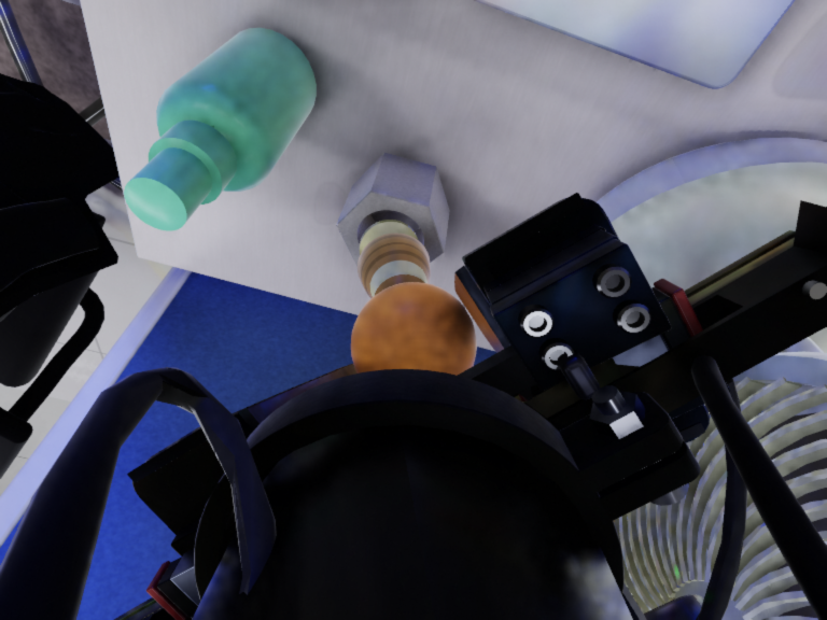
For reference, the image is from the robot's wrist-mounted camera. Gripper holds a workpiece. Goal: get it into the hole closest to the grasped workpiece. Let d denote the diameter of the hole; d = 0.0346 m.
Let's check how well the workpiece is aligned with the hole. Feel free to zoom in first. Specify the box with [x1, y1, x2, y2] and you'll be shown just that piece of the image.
[180, 120, 510, 450]
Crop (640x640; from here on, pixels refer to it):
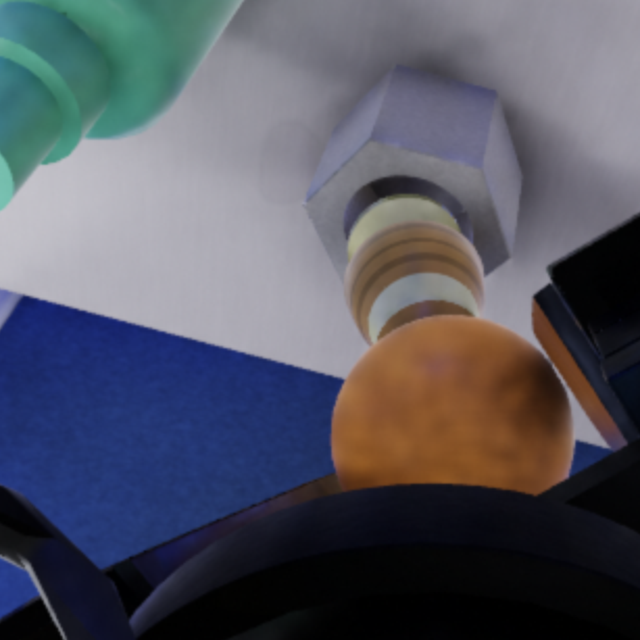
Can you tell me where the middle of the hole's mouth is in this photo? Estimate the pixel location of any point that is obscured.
(407, 231)
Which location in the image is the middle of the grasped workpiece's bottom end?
(405, 248)
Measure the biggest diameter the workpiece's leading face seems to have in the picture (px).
115 px
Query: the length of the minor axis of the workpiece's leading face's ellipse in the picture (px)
105 px
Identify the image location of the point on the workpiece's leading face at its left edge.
(348, 237)
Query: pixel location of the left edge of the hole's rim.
(343, 214)
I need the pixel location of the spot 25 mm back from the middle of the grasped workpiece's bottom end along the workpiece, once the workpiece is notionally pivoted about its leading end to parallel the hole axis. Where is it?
(388, 311)
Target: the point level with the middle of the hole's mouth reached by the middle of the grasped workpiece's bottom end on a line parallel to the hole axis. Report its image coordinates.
(409, 231)
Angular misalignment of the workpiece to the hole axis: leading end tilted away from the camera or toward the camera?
away
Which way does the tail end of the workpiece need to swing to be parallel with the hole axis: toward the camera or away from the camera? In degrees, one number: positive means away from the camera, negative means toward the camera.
16
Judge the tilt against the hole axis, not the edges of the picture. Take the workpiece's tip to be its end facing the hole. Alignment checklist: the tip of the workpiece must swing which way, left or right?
right
